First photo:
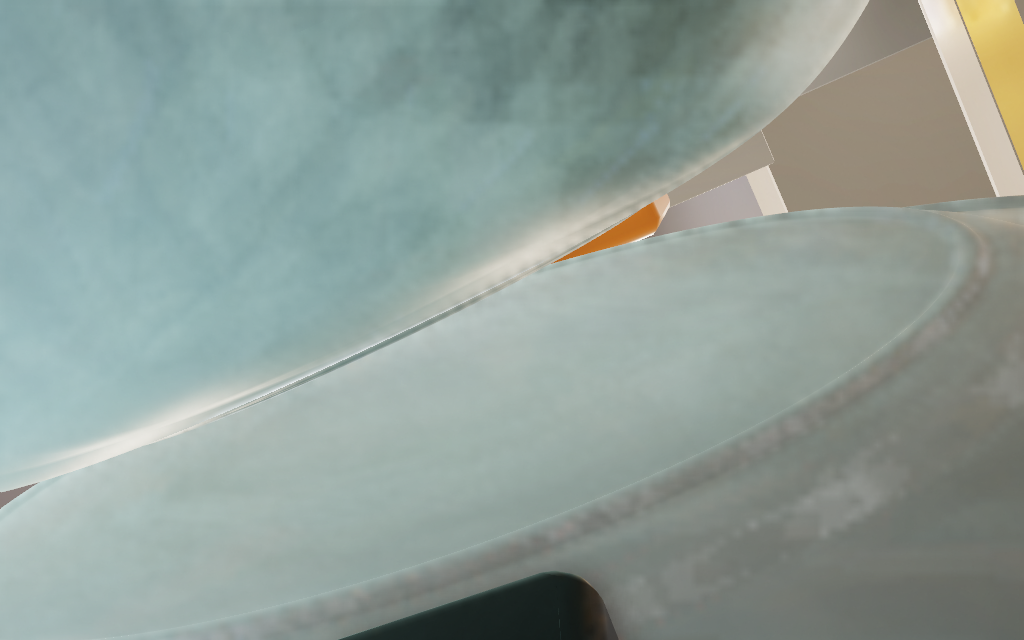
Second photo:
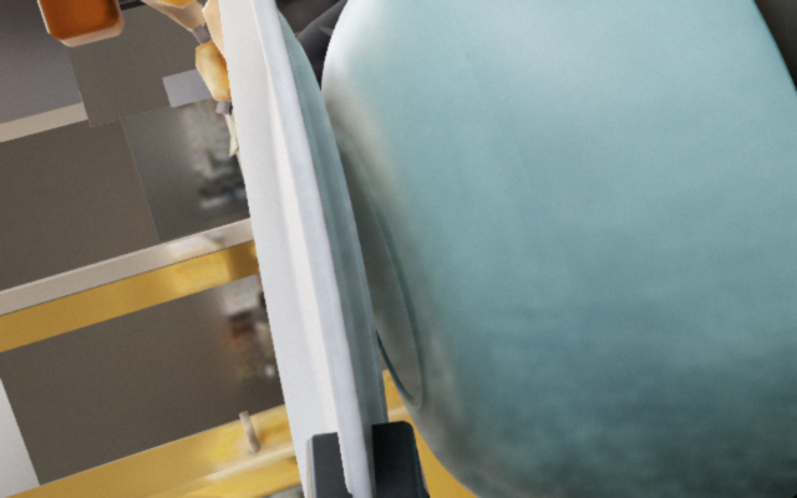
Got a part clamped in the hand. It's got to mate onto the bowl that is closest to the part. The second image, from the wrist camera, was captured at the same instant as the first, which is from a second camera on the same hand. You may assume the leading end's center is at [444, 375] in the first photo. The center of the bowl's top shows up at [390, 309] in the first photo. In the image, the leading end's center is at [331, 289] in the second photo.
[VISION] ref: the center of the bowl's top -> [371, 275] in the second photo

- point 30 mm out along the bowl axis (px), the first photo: [496, 529]
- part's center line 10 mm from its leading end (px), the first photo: [470, 449]
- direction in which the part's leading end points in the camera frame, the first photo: [-0.32, -0.93, -0.18]
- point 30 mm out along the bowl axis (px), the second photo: [256, 312]
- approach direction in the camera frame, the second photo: [0.94, -0.29, 0.18]
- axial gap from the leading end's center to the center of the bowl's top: 10 mm
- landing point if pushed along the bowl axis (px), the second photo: [369, 277]
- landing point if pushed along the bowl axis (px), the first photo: [407, 299]
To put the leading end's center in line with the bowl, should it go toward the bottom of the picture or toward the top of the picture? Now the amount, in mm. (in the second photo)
0 mm
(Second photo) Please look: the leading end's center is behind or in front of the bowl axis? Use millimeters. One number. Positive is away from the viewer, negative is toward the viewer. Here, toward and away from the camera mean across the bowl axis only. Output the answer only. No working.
4
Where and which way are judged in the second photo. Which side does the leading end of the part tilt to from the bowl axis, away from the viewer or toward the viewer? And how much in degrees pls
1° away
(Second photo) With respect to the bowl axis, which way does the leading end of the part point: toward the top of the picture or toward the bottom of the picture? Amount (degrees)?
7° down
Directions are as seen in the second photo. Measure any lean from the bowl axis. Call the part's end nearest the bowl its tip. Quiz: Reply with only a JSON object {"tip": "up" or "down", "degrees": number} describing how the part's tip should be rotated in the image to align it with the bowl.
{"tip": "up", "degrees": 7}
